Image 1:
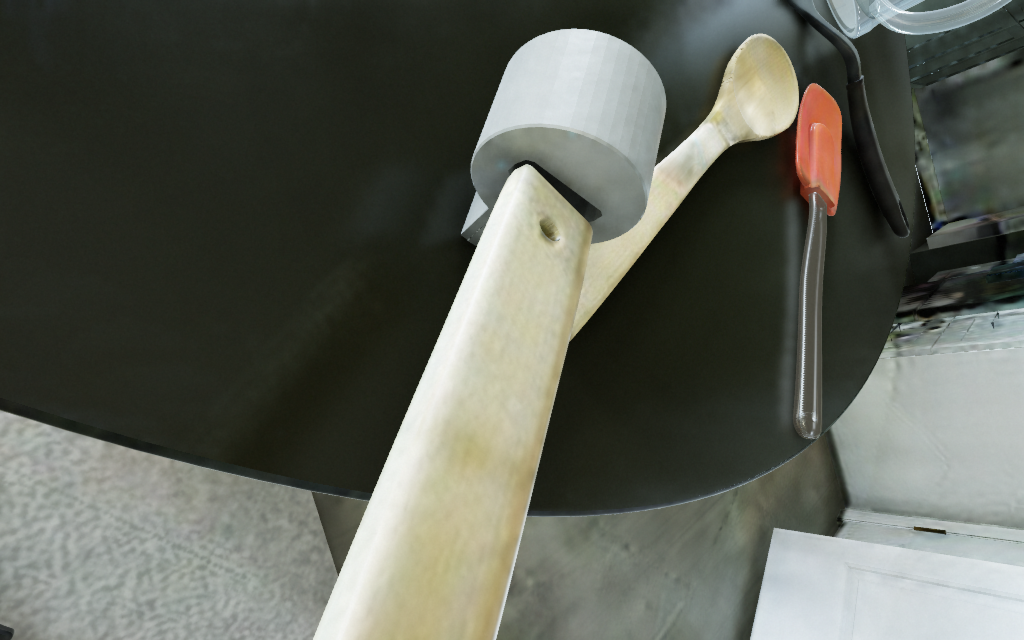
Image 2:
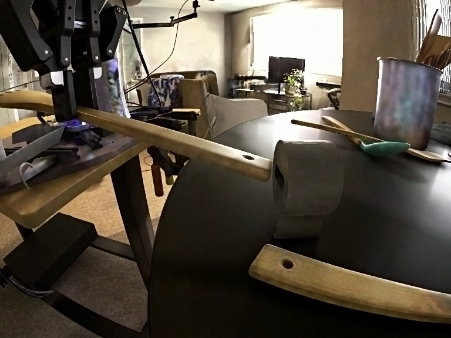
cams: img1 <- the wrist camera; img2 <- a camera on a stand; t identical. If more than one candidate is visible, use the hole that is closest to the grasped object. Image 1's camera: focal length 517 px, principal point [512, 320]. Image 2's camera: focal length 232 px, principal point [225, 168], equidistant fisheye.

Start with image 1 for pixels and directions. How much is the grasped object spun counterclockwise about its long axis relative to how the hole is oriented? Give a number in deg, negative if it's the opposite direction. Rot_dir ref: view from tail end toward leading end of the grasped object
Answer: 0
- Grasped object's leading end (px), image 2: [271, 171]
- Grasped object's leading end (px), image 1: [553, 199]
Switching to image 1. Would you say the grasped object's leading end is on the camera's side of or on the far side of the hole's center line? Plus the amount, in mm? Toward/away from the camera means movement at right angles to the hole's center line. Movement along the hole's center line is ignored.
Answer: 4.0 mm to the camera's side
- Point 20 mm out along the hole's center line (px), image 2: [247, 178]
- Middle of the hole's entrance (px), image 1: [555, 194]
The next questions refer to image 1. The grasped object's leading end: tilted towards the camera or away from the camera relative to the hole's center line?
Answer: Away
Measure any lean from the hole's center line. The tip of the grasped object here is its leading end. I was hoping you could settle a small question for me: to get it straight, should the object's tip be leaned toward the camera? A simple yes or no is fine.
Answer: Yes
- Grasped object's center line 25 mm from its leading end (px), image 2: [232, 159]
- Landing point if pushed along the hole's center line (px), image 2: [278, 171]
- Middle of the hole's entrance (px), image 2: [279, 177]
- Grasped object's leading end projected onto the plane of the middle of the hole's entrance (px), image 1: [557, 184]
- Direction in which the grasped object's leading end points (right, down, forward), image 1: [0.25, -0.72, 0.65]
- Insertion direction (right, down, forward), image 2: [1.00, 0.00, -0.02]
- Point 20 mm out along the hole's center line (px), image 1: [537, 257]
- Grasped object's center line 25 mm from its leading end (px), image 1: [530, 263]
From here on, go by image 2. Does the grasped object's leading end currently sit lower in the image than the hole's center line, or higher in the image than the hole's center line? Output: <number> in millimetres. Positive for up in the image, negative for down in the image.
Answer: 4.0
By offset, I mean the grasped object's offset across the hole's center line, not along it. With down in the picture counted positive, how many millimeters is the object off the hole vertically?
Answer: -4.0 mm
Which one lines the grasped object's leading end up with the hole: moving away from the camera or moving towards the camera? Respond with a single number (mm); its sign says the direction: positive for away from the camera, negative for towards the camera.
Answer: -0.8
